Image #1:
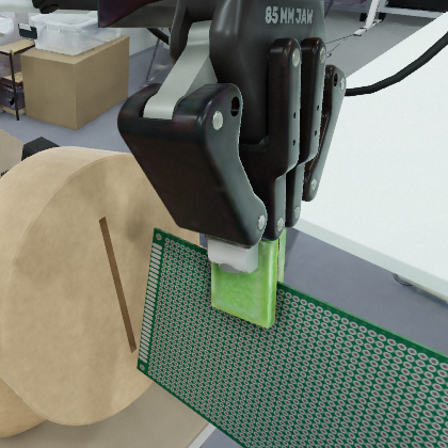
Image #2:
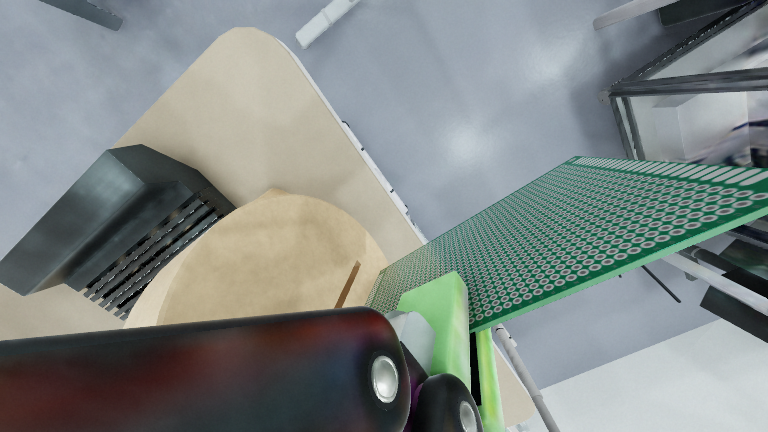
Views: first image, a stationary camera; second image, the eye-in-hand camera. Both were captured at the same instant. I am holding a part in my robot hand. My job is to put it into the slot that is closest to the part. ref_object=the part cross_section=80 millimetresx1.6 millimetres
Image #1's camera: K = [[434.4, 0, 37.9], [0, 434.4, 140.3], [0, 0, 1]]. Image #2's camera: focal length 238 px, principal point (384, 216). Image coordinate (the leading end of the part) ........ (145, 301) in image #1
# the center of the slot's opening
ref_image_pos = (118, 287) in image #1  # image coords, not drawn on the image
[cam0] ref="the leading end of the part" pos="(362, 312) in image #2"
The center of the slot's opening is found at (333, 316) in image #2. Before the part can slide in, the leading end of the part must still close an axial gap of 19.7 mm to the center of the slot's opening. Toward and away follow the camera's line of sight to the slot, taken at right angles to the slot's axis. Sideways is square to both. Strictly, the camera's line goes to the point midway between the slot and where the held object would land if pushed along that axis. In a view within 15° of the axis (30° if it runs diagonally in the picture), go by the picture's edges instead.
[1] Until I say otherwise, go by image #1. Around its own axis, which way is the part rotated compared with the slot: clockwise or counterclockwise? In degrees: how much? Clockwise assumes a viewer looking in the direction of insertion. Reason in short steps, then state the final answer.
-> Across its leading end, its midline runs from (137, 367) to (154, 227)
Matched to the slot, that would run from (147, 358) to (143, 235)
So it's rolled about 13° clockwise
=> clockwise, 13 degrees
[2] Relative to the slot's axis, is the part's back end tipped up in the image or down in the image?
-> down
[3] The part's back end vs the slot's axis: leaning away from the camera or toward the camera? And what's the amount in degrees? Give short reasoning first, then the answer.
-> Leading end at (145, 301)
50 mm back along its center line: (248, 362)
If it were straight, that would be at (243, 348)
The difference has a component of 12.1 px away from the camera
At about 1.24 px/mm, that's 12.1 / 1.24 = 9.8 mm
Its back end leans asin(9.8 / 50) = 11° that way, so its leading end points toward the camera
=> away, 11 degrees
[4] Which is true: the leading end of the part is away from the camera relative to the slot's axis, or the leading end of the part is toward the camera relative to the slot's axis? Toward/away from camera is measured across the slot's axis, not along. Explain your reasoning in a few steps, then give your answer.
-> Image #1: leading end at (145, 301), slot at (118, 287)
Image #2: leading end at (362, 312), slot at (333, 316)
Let g be the gap along the axis, d the offset away from image #1's camera, and s the offset downward in image #1
s ≈ 0.2 mm
In image #1 it looks 14.1 mm out along the axis: 0.77 g + 0.64 d = 14.1
In image #2 it looks 1.5 mm across the axis (down is positive): -1.0 d + 0.08 s = 1.5
Solving: g = 19.5 mm, d = -1.5 mm
=> toward
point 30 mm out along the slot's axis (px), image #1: (164, 310)
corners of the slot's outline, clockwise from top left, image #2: (357, 259), (361, 264), (294, 413), (285, 408)
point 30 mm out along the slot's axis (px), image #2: (378, 304)
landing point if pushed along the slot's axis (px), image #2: (334, 319)
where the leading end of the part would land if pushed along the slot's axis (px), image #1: (116, 287)
